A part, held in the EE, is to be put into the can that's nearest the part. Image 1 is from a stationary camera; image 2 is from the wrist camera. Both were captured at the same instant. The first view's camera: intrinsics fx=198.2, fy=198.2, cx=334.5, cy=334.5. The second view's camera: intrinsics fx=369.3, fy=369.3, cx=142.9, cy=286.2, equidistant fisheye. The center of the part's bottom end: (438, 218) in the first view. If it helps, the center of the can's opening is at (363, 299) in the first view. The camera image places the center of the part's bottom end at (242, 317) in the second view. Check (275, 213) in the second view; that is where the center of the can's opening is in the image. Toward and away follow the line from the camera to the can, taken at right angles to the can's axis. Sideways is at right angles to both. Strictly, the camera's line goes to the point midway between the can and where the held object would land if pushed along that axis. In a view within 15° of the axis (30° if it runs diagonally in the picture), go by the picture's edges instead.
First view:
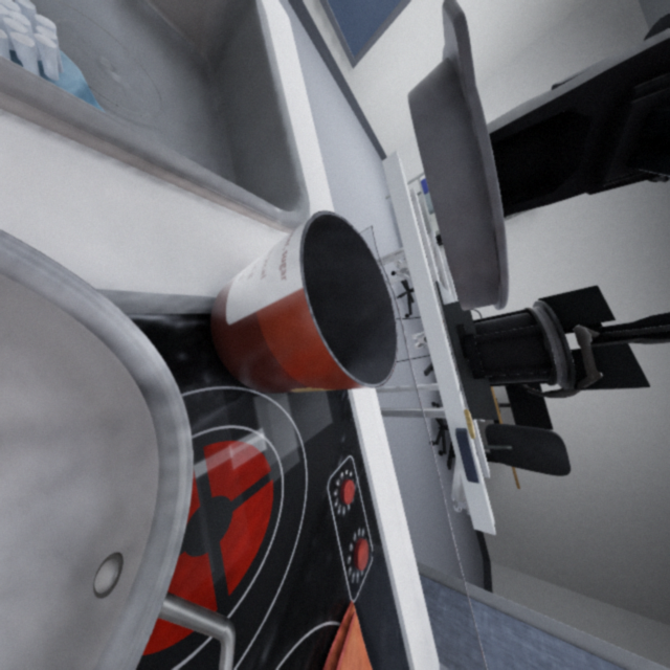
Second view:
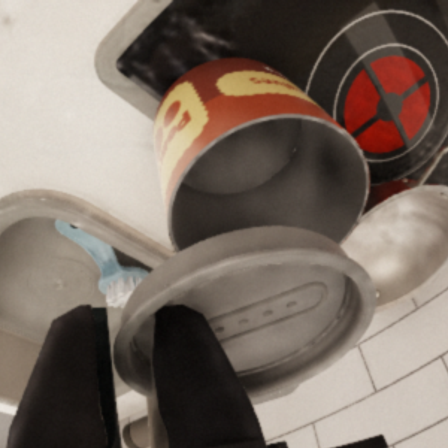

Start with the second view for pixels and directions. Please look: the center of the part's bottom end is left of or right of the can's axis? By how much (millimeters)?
Left, 18.7 mm
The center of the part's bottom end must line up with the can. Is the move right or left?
Right
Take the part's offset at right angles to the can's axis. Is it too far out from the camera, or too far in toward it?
Too far out from the camera, 1.1 mm.
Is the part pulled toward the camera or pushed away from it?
pushed
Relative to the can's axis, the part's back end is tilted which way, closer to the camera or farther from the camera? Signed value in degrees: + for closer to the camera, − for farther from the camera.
1
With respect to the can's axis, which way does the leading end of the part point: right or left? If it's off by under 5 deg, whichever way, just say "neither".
neither
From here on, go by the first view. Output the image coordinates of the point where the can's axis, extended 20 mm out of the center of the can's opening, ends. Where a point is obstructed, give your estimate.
(418, 279)
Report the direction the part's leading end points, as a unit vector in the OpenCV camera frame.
[-0.80, 0.20, 0.57]
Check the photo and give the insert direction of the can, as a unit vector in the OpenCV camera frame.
[-0.79, 0.21, 0.57]
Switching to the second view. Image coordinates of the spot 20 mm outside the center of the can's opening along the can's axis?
(298, 262)
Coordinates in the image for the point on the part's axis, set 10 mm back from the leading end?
(251, 350)
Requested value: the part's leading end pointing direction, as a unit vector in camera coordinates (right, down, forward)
[-0.08, -0.75, 0.65]
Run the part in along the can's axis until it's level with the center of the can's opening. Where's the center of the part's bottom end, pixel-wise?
(219, 238)
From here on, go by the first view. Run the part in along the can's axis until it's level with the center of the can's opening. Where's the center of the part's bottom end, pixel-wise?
(360, 258)
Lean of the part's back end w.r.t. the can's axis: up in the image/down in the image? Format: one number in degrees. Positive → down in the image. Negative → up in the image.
1
